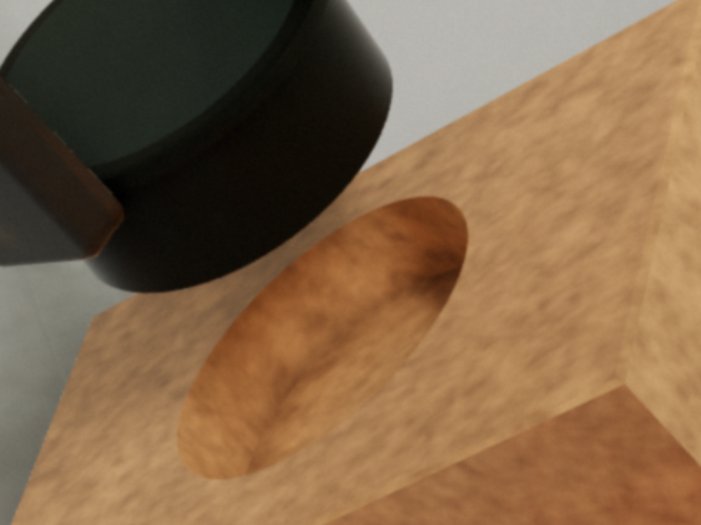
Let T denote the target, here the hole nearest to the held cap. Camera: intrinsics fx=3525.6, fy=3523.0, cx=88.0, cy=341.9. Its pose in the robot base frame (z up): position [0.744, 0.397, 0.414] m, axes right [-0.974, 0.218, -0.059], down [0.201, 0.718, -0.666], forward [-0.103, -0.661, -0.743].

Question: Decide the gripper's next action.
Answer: Swing the held cap's back end 6 degrees left and 11 degrees to the far side, pivoting on its leading end. Move the held cap 7.2 mm left and 13.0 mm to the near side. Then push it straight in.
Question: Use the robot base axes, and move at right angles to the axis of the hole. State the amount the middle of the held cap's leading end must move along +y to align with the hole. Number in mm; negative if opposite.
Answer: 13.6
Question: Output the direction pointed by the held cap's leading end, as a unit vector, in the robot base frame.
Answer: [-0.44, 0.23, -0.87]
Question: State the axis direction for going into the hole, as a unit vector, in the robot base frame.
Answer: [-0.55, 0.38, -0.75]
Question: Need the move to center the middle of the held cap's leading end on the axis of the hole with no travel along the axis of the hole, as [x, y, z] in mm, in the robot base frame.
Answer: [5.3, 13.6, 2.9]
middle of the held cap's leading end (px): [233, 158]
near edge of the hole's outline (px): [373, 394]
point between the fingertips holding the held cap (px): [186, 95]
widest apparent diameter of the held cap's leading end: 366 px
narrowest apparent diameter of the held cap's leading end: 193 px
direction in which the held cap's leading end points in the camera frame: [0.53, 0.65, 0.54]
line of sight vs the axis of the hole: 66 degrees
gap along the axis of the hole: 18.7 mm
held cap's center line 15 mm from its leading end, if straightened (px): [150, 72]
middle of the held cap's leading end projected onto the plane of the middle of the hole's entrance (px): [332, 262]
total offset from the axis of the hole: 14.9 mm
